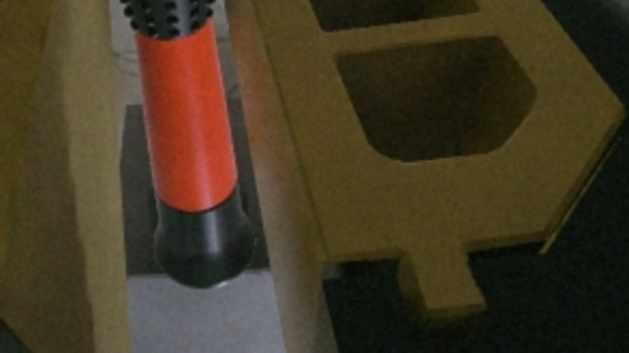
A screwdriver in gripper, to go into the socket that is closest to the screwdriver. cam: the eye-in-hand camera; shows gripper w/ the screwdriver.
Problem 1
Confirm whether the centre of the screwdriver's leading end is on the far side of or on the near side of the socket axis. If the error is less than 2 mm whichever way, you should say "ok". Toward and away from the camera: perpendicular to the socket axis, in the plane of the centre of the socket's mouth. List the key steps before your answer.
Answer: Leading end at (205, 248), socket at (196, 203)
Gap along the axis ≈ 0.5 mm
Pushed straight in, it lands at (205, 250)
Its miss has a component of 47.7 px to the near side
Scale that way ≈ 4.99 px/mm
Offset = 47.7 / 4.99 = 9.6 mm
Answer: near side
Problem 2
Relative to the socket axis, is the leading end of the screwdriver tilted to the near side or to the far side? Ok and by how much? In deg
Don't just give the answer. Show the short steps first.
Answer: If it were straight, the screwdriver would be seen about 38° from end-on
It's seen about 35° from end-on
Its back end leans 38 - 35 = 3° to the near side, so its leading end points to the far side
Answer: far side, 3°
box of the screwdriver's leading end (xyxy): [155, 207, 255, 293]
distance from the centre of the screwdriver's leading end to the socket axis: 9.6 mm
